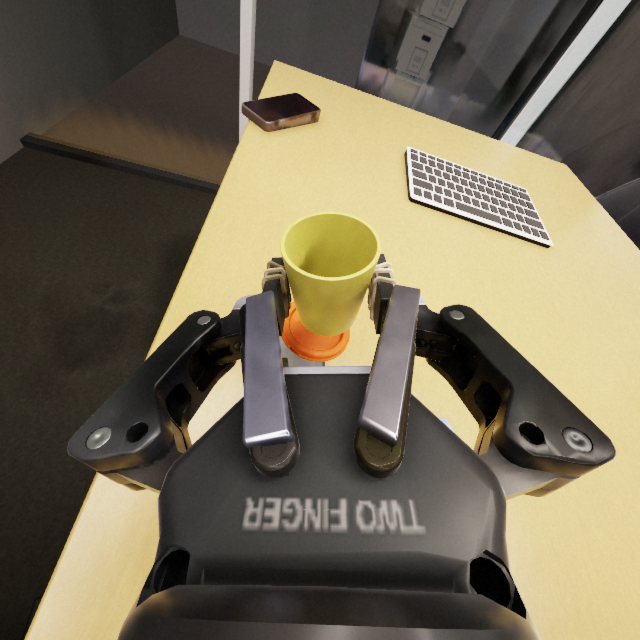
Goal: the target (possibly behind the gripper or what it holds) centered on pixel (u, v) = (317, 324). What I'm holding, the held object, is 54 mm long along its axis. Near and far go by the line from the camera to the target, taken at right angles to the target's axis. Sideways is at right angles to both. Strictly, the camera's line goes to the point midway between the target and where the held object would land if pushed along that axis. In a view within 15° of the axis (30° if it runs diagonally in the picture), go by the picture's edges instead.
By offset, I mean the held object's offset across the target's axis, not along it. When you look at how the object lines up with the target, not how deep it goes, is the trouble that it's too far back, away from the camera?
No
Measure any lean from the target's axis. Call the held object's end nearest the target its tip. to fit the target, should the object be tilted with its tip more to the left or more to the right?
left
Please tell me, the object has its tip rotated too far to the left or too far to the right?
Too far to the right.
